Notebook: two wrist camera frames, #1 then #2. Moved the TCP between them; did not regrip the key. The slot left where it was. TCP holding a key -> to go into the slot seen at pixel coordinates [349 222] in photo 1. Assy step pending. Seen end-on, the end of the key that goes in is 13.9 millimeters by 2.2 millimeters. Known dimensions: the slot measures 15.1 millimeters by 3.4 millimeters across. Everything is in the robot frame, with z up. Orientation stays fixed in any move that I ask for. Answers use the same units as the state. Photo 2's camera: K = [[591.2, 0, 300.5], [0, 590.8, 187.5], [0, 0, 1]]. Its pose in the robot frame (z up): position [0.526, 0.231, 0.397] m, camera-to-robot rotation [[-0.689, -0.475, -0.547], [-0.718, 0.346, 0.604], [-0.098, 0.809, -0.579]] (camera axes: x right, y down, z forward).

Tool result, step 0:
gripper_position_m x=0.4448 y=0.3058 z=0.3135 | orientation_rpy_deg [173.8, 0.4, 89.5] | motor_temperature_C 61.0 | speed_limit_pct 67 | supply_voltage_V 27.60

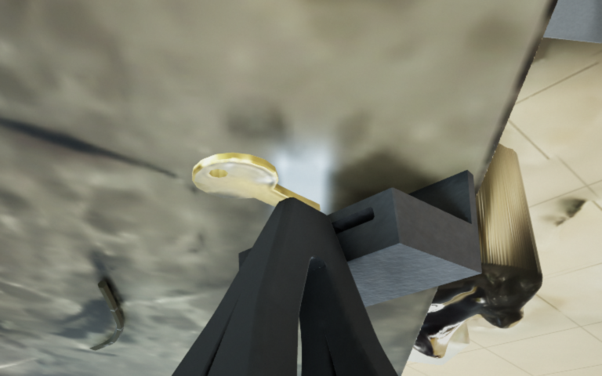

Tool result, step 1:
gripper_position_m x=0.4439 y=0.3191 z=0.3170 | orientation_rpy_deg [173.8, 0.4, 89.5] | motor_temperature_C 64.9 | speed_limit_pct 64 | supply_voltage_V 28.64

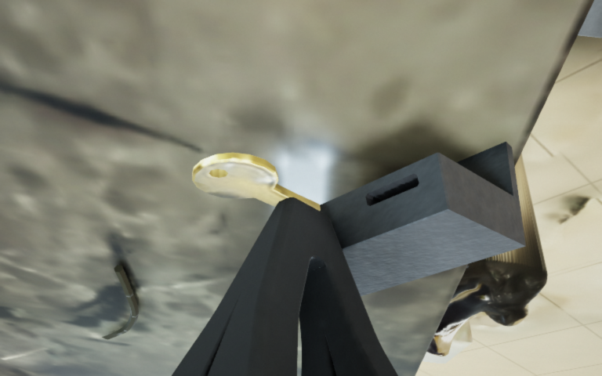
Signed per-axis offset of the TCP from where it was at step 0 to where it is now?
x=-0.0009 y=0.0133 z=0.0035
